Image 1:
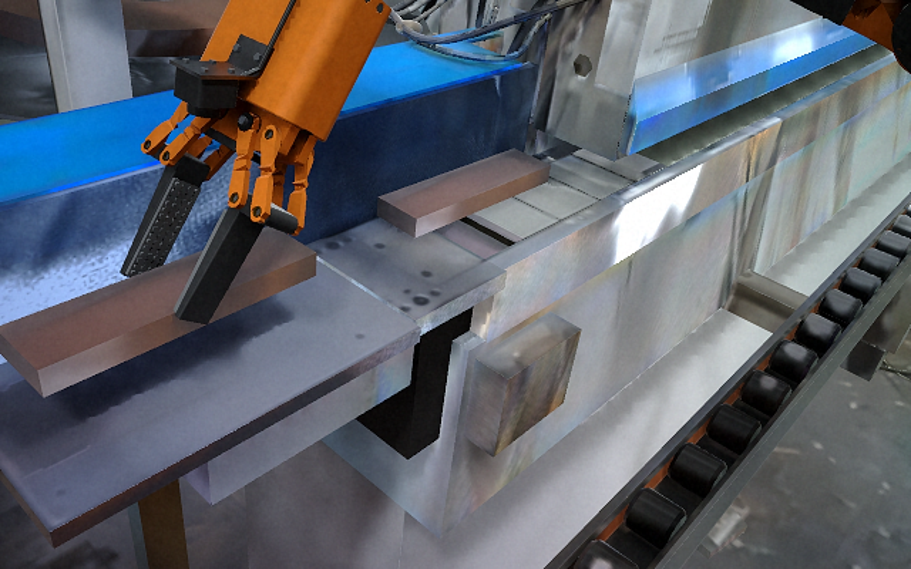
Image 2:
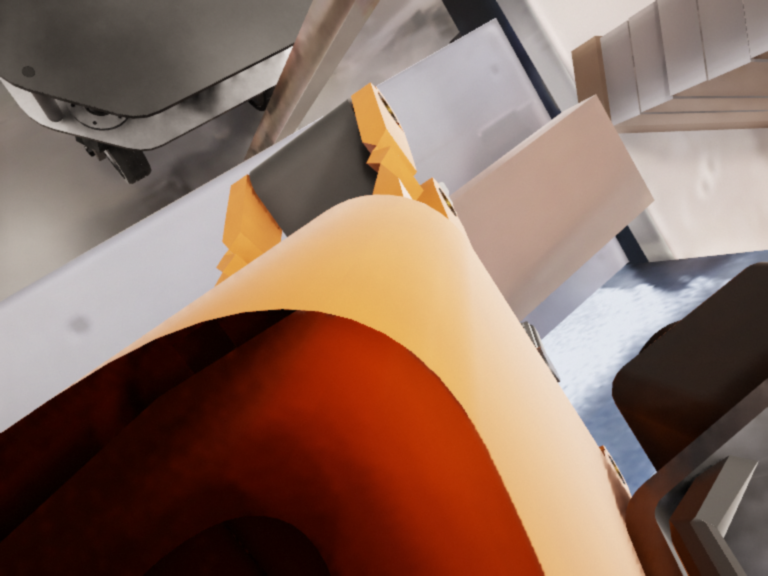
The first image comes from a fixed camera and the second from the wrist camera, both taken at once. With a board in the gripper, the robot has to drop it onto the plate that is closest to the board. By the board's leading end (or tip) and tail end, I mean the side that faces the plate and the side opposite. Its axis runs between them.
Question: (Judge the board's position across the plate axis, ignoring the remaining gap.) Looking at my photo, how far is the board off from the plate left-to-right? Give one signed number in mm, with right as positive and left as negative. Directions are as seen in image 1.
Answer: -13.5 mm
